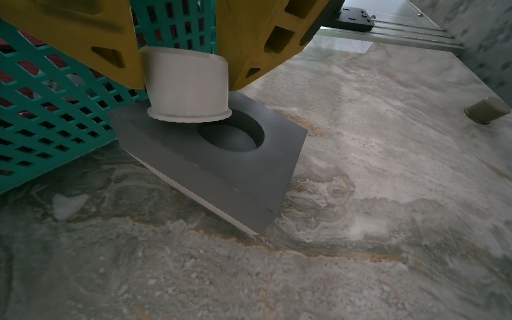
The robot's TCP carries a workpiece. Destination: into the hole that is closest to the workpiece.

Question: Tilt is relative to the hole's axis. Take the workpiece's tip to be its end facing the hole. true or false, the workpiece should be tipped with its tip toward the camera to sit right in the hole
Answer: false
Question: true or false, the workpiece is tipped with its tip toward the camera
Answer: true
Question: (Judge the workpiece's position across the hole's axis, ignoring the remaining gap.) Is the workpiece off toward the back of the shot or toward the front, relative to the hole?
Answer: Toward the front
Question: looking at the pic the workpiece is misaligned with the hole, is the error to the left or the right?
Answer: to the left
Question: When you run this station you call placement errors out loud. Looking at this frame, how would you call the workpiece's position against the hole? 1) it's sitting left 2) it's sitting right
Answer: 1
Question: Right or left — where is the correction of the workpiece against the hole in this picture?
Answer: Right
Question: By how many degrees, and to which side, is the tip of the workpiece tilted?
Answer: 11° to the right
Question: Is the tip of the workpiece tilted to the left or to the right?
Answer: The tip is tilted to the right.
